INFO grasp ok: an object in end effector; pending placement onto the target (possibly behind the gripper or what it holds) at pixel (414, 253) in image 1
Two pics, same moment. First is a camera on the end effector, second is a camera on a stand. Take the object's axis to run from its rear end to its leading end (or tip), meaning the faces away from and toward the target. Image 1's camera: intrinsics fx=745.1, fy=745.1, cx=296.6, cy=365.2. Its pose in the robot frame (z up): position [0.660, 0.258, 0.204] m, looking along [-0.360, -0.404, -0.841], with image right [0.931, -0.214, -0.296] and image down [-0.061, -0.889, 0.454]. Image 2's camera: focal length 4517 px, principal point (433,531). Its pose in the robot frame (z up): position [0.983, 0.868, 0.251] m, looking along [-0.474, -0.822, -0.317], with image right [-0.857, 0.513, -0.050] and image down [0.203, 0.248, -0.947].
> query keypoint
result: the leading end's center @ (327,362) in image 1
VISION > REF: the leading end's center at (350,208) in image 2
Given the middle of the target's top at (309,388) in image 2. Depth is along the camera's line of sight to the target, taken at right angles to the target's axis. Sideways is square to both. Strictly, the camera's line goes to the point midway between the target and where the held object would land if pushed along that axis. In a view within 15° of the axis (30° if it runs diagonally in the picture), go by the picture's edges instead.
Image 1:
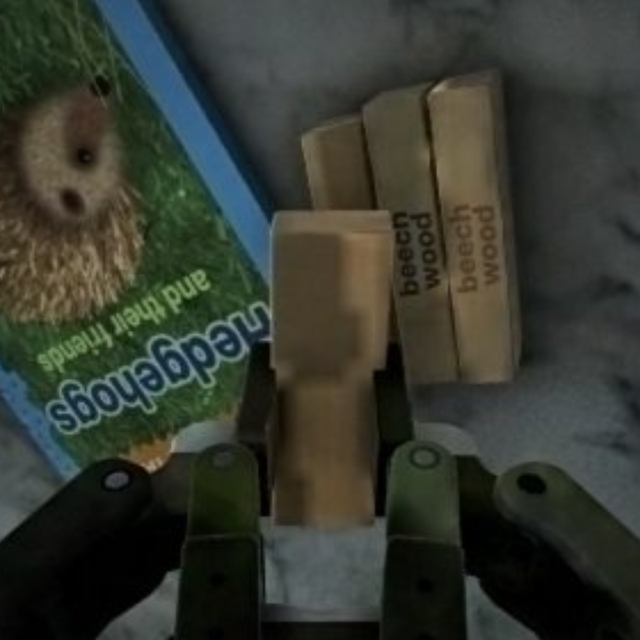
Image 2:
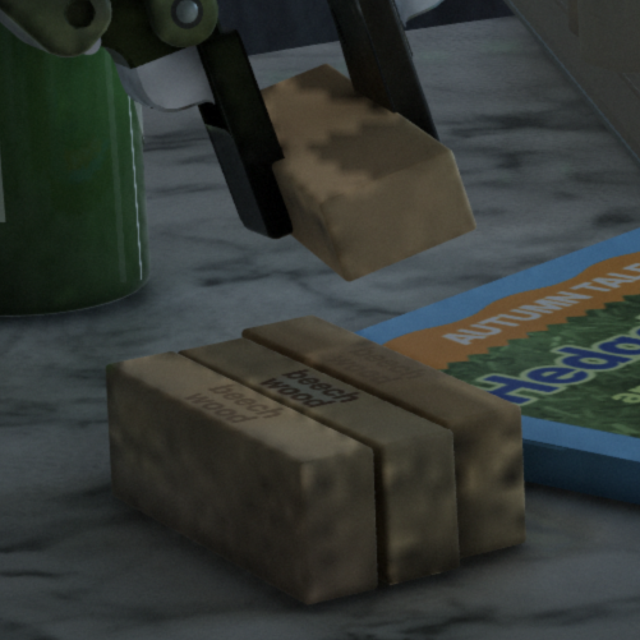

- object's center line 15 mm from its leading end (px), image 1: (327,394)
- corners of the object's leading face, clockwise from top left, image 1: (274,208), (389,210), (371,490), (276,487)
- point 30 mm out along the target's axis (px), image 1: (391,299)
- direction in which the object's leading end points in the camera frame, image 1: [0.04, -0.47, 0.88]
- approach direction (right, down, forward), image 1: [0.30, -0.45, 0.84]
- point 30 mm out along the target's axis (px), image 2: (299,222)
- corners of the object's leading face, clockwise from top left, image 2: (231,187), (353,137), (480,232), (347,286)
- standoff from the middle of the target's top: 26 mm
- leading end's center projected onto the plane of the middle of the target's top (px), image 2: (358,348)
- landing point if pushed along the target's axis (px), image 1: (352,319)
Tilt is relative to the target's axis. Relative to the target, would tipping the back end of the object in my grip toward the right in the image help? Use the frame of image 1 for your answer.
No
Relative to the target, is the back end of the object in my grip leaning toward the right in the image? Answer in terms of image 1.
Yes
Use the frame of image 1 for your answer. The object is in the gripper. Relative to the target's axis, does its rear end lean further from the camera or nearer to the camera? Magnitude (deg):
nearer, 6°
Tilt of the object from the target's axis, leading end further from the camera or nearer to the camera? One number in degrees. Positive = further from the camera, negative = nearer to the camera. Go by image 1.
6
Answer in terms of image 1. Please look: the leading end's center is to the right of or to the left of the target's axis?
left
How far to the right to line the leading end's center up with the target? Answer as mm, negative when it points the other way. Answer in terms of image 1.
6
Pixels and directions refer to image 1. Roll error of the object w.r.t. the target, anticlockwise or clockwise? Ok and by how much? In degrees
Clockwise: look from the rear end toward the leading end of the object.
clockwise, 13°
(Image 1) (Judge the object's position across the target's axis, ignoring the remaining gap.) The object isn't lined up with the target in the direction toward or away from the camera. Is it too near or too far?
Too far
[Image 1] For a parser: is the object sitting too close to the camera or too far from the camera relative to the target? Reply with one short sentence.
It is too far from the camera.
